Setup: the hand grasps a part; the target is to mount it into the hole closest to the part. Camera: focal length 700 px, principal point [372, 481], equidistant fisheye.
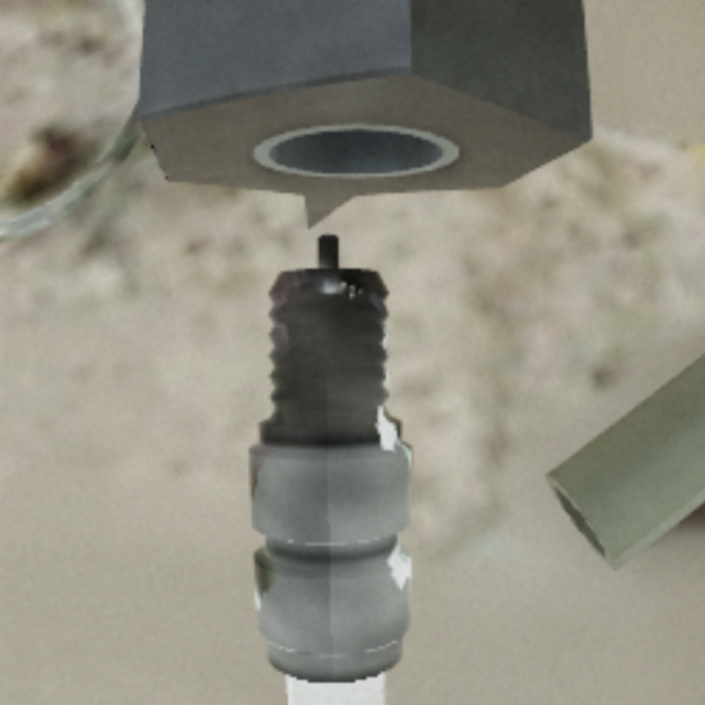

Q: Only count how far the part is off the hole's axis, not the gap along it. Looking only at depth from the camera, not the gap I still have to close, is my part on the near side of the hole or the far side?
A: It's on the near side.
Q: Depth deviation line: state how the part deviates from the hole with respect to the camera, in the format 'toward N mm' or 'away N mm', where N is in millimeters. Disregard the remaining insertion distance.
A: toward 11.8 mm
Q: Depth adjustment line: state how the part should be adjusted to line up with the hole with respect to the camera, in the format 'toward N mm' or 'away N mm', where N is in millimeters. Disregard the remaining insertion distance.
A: away 11.8 mm
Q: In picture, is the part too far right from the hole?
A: No
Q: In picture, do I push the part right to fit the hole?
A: Yes
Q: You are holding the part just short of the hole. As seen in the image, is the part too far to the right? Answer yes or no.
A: No
